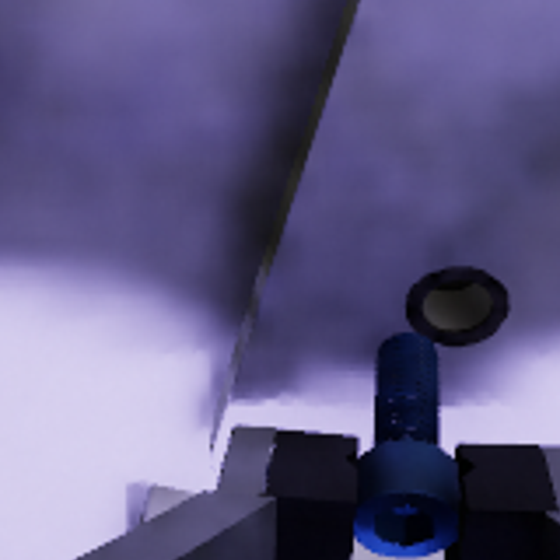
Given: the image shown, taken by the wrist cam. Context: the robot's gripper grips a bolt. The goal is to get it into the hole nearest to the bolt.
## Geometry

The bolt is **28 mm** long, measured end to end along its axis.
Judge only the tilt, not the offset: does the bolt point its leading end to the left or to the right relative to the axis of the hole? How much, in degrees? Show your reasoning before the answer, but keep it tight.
Leading end at (407, 355)
20 mm back along its center line: (406, 473)
If it were straight, that would be at (417, 471)
The difference has a component of 11.3 px to the left
At about 8.71 px/mm, that's 11.3 / 8.71 = 1.3 mm
Its tail end leans asin(1.3 / 20) = 4° that way, so its leading end points to the right
=> 4 degrees right
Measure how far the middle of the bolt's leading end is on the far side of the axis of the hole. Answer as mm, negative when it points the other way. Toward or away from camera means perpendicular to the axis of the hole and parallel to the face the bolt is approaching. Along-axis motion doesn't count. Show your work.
Leading end at (407, 355), hole at (457, 307)
Gap along the axis ≈ 0.6 mm
Pushed straight in, it lands at (407, 352)
Its miss has a component of 38.3 px further from the camera
Scale that way ≈ 5.89 px/mm
Offset = 38.3 / 5.89 = 6.5 mm
=> 6.5
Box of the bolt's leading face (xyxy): [376, 332, 438, 377]
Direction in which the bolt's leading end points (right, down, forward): [0.02, -0.55, 0.84]
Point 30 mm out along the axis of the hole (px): (483, 489)
